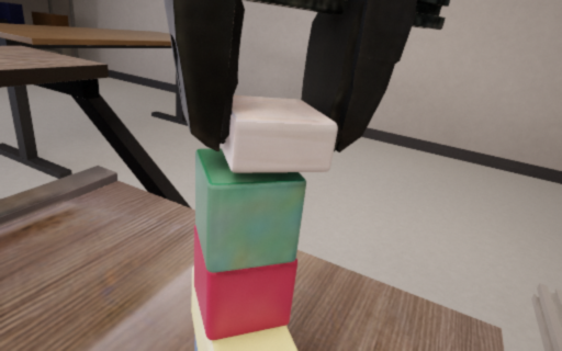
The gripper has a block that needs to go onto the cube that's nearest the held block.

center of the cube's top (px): (248, 163)
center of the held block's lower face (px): (268, 154)
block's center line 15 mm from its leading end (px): (274, 108)
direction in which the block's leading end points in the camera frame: [-0.12, 0.91, 0.39]
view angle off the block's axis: 69.9 degrees
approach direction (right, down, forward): [-0.11, 0.91, 0.39]
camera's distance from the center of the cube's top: 11.1 cm
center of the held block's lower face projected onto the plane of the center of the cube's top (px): (267, 163)
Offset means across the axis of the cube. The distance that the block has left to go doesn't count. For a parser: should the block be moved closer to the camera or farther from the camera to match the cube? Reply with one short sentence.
It should be moved closer to the camera.
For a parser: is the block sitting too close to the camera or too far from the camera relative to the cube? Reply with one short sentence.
It is too far from the camera.
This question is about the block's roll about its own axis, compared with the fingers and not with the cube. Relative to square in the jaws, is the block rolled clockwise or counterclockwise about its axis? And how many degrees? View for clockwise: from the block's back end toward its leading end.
clockwise, 1.4 degrees
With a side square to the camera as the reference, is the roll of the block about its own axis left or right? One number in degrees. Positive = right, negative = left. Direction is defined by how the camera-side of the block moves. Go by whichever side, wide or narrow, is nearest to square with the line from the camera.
17.9
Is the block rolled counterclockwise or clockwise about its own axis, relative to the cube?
clockwise
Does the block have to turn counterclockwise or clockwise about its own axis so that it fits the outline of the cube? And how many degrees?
counterclockwise, 2.3 degrees
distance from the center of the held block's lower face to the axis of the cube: 6.3 mm
